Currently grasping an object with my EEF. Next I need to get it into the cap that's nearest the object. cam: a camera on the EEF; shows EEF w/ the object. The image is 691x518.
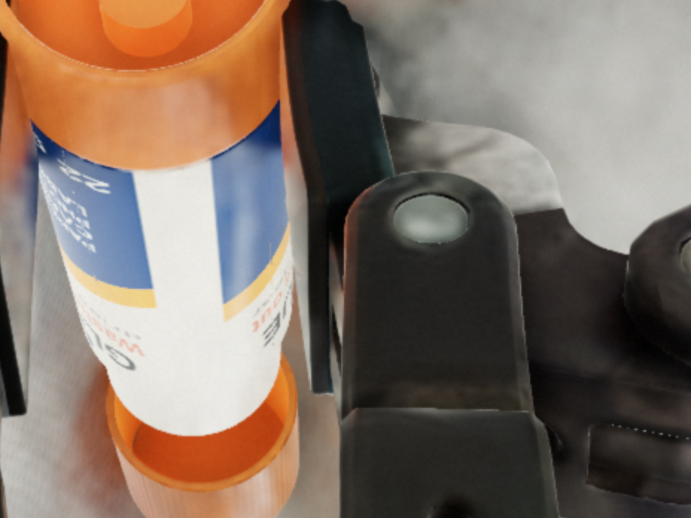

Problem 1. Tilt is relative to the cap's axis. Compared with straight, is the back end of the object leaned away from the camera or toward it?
Toward the camera
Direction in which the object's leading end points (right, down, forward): [0.05, 0.45, 0.89]

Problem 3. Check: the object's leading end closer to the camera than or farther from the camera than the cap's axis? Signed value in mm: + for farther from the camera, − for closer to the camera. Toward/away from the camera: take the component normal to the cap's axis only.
1.6

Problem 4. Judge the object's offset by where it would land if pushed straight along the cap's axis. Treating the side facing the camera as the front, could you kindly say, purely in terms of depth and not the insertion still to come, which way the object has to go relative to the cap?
Toward the front
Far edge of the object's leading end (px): (179, 271)
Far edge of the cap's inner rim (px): (188, 320)
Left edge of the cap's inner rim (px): (114, 414)
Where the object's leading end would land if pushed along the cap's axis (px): (199, 389)
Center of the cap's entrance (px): (201, 399)
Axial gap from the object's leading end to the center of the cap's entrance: 12.7 mm
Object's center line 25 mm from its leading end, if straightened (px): (178, 265)
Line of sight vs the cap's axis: 23°

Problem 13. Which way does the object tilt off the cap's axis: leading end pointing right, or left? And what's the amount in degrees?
1° left
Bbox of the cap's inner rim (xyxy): [114, 319, 289, 483]
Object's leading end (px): (192, 351)
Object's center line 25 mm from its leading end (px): (183, 279)
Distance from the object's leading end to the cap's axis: 1.6 mm
